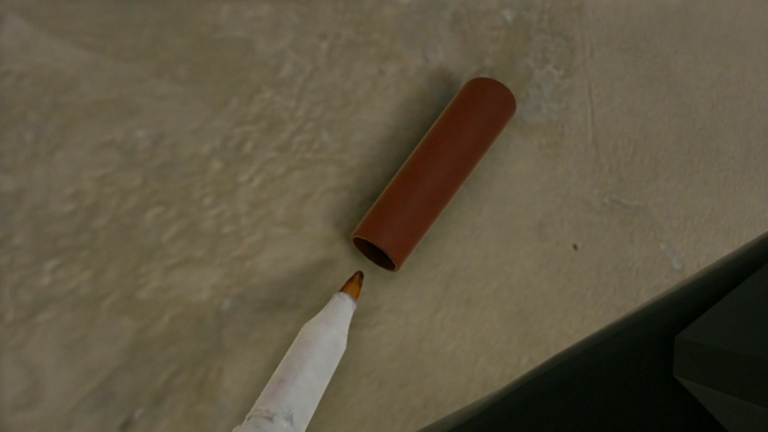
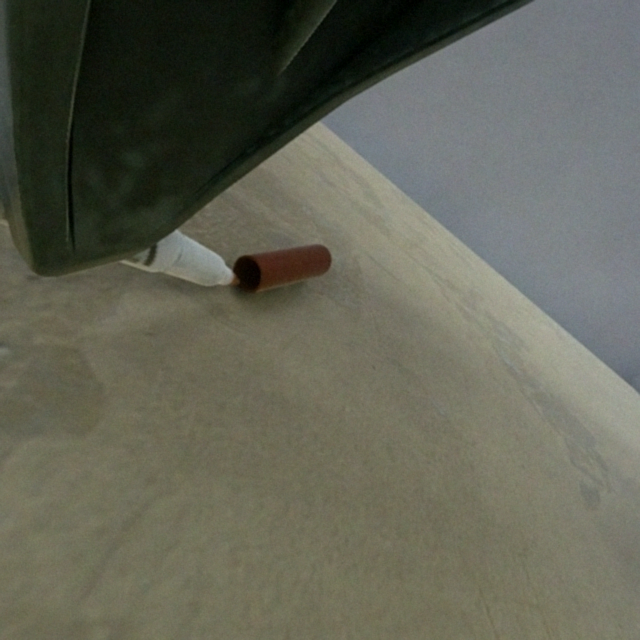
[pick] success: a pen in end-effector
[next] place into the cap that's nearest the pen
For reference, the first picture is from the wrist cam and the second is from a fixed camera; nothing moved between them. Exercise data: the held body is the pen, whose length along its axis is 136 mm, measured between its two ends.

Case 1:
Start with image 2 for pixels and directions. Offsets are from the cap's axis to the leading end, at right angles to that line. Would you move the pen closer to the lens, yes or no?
Yes
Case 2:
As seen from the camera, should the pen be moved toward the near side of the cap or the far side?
near
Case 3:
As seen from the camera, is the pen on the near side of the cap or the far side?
far
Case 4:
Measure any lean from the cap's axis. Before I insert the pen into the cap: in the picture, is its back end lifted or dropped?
Lifted
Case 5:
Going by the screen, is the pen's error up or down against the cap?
The error is down on the screen.
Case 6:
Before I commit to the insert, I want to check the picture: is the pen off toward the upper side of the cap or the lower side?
It's off toward the lower side in the picture.
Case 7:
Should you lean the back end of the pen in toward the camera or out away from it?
away
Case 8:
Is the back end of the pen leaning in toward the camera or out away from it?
toward
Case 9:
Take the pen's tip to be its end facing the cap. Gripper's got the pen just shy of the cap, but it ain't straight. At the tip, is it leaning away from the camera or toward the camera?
Away
